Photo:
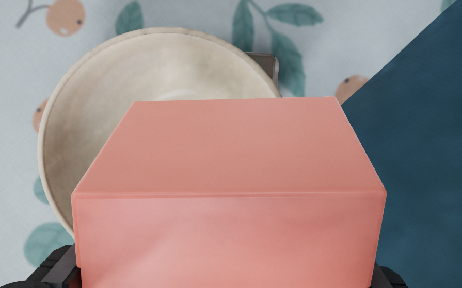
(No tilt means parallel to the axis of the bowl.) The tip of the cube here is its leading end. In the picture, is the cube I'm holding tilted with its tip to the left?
No
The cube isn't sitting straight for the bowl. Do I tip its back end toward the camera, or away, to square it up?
Toward
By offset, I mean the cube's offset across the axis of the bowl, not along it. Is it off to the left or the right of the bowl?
right
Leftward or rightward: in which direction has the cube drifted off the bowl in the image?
Rightward
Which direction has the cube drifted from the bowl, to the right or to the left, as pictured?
It has drifted to the right.
